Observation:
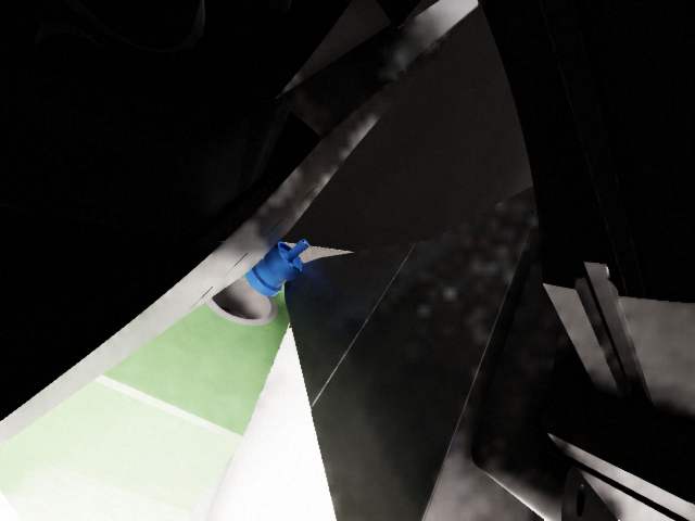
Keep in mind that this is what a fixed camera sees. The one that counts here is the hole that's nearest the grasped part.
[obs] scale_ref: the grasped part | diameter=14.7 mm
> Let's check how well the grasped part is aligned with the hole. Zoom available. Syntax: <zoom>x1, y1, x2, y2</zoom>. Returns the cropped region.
<zoom>140, 180, 310, 350</zoom>
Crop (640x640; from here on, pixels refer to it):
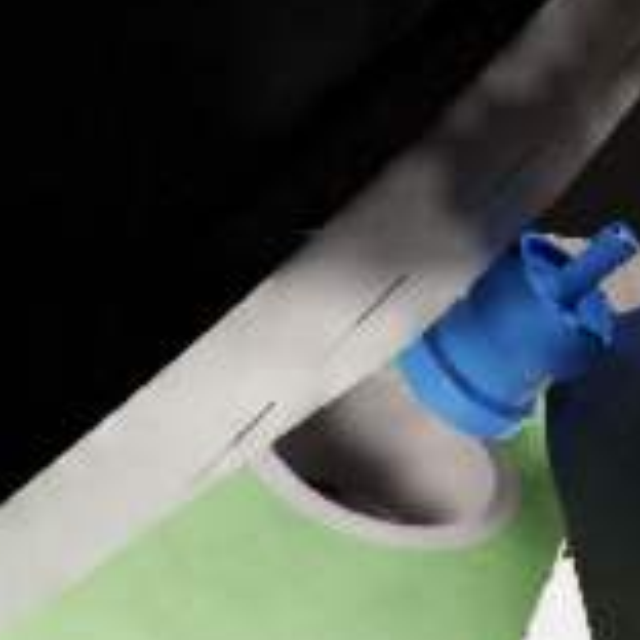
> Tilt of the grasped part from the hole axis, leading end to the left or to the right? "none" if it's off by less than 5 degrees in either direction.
left
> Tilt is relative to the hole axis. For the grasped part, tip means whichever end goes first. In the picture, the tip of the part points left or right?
left
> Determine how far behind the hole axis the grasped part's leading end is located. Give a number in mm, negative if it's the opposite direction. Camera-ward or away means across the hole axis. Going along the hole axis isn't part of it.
6
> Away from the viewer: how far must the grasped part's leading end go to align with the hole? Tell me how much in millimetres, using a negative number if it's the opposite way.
-6
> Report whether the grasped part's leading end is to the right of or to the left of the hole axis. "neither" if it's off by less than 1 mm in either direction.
right
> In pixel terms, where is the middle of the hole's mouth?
(388, 444)
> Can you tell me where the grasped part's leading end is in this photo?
(457, 381)
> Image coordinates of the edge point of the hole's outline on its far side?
(421, 394)
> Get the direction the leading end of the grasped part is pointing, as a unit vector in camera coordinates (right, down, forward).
[-0.77, 0.62, 0.15]
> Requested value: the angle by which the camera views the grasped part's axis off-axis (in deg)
61.5
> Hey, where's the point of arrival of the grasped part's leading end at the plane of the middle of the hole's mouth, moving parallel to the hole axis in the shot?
(429, 425)
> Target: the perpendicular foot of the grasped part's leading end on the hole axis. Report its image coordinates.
(418, 397)
